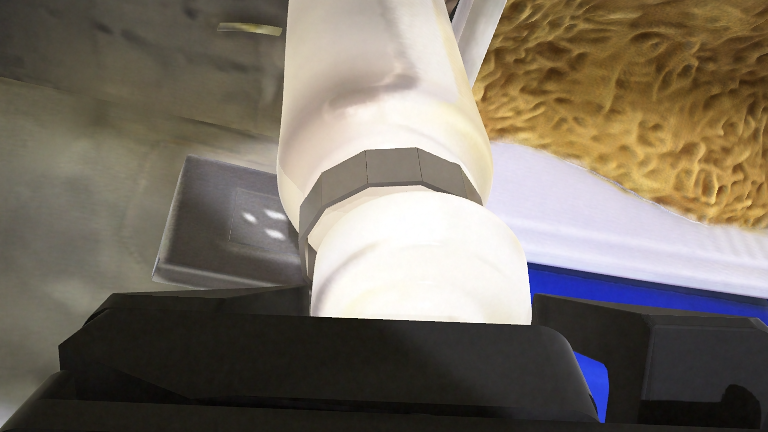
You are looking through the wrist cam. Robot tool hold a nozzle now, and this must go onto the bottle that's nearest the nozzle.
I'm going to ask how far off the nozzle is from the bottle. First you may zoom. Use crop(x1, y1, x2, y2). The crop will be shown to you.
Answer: crop(180, 22, 590, 432)
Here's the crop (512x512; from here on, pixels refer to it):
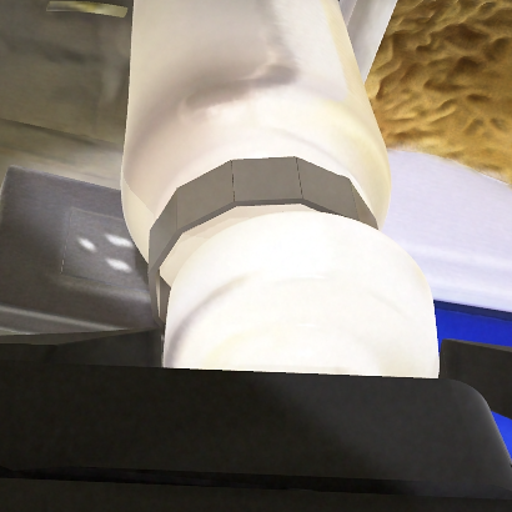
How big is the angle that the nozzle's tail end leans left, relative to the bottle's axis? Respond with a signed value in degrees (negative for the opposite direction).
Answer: +6
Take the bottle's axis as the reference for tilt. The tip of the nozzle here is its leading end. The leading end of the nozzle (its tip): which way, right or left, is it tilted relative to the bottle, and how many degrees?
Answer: Right, 6°
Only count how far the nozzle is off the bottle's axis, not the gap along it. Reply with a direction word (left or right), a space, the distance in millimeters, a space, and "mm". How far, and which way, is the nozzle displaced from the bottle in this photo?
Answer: right 6.1 mm
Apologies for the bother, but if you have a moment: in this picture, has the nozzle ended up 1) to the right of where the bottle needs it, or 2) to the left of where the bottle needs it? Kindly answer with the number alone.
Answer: 1
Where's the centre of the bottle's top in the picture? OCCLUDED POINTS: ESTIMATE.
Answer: (267, 292)
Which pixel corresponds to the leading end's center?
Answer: (300, 316)
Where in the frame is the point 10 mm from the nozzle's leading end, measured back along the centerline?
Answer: (300, 353)
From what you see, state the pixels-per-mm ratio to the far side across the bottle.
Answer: 3.4
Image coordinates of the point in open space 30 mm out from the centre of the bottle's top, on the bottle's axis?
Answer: (280, 406)
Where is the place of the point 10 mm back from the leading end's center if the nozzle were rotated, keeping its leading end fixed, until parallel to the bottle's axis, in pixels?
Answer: (306, 353)
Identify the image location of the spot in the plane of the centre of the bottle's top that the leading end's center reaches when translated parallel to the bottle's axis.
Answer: (297, 290)
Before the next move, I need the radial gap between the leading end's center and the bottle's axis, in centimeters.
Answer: 0.61 cm
